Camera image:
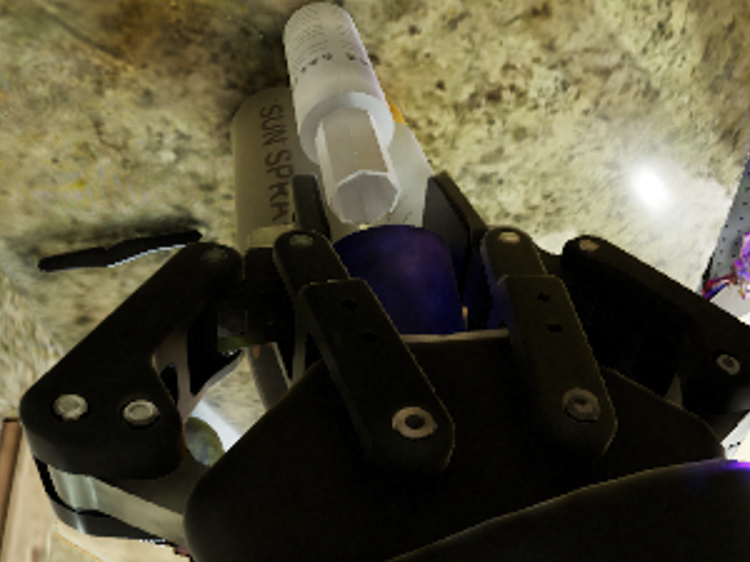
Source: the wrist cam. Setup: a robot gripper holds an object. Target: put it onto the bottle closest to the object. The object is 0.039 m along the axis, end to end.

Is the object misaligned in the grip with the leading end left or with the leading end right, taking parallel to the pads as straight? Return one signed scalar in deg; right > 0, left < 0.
+1
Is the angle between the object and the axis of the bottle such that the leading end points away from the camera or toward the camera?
toward
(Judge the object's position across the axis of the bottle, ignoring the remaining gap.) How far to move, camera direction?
10 mm away from the camera.
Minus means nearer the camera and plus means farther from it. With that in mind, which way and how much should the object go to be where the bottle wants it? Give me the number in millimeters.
+10 mm
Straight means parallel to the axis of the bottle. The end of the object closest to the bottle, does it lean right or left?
It leans right.
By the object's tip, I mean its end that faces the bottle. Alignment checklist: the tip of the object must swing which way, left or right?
left
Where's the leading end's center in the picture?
[383, 267]
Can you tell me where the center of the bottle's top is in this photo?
[364, 198]
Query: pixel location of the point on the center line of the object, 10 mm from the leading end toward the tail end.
[388, 299]
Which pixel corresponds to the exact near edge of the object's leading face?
[372, 225]
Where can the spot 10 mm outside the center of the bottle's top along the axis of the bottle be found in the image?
[370, 220]
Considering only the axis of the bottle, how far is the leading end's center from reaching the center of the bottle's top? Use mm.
38 mm
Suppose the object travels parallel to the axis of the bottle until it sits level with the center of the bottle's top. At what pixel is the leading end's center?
[360, 175]
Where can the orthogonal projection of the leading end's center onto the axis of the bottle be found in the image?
[387, 289]
